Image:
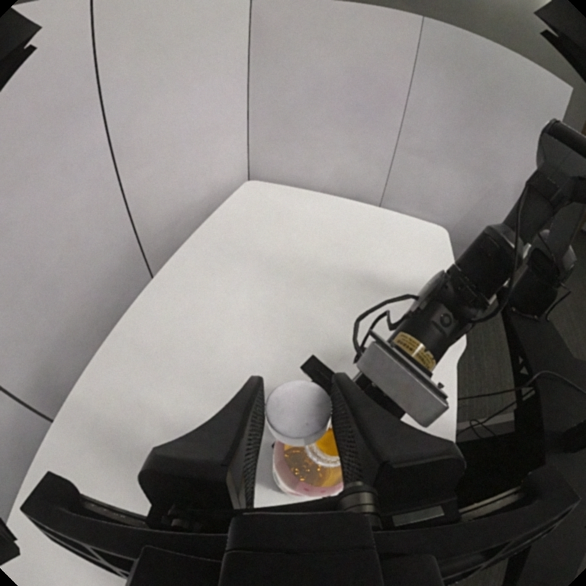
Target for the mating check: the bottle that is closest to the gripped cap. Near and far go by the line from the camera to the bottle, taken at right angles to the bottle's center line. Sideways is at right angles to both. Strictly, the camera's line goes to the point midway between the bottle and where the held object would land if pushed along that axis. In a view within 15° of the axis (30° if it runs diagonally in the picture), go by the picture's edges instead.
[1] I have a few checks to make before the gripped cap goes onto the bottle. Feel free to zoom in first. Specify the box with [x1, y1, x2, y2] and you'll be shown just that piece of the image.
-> [200, 290, 390, 480]
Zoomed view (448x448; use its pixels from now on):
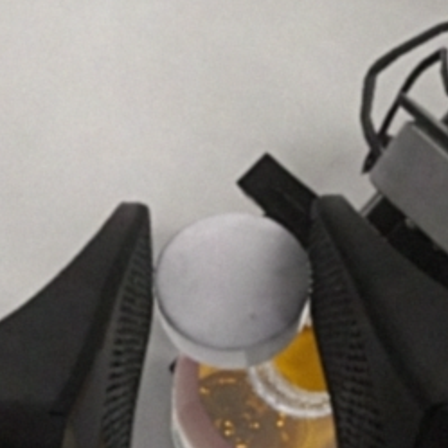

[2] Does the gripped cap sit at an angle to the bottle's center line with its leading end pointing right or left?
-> Right

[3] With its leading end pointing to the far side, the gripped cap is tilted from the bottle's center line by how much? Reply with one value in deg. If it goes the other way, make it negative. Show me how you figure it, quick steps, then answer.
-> Leading end at (233, 301)
10 mm back along its center line: (232, 281)
If it were straight, that would be at (237, 287)
The difference has a component of 2.9 px to the far side
At about 4.91 px/mm, that's 2.9 / 4.91 = 0.6 mm
Its rear end leans asin(0.6 / 10) = 3° that way, so its leading end points to the near side
So: -3
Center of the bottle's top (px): (319, 346)
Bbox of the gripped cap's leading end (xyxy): [159, 238, 306, 369]
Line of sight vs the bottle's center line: 17 degrees
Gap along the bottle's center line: 11.4 mm
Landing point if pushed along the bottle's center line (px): (228, 315)
